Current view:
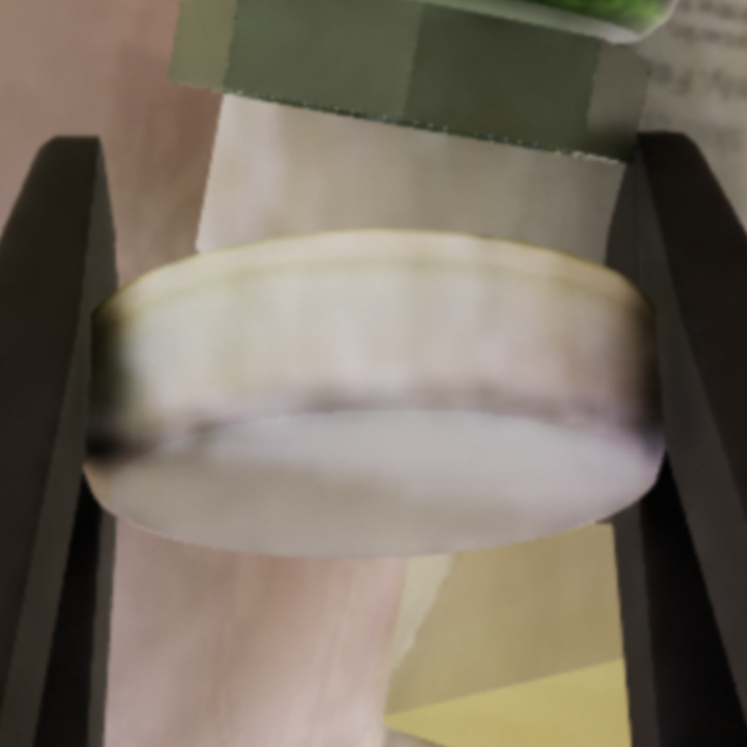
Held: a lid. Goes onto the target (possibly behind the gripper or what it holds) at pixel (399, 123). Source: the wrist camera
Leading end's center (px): [369, 338]
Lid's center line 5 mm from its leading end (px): [371, 421]
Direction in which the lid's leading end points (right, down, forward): [-0.02, -0.93, 0.36]
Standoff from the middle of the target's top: 1.24 cm
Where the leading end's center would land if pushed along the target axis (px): [408, 123]
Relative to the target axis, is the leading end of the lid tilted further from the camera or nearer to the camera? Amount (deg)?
26 degrees further
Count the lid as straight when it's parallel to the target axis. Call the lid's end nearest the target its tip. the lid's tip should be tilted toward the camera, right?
yes
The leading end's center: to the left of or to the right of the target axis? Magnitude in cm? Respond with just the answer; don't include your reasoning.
0.05 cm right
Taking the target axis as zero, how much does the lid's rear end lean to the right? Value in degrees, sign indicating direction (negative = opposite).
+11
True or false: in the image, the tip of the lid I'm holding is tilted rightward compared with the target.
False
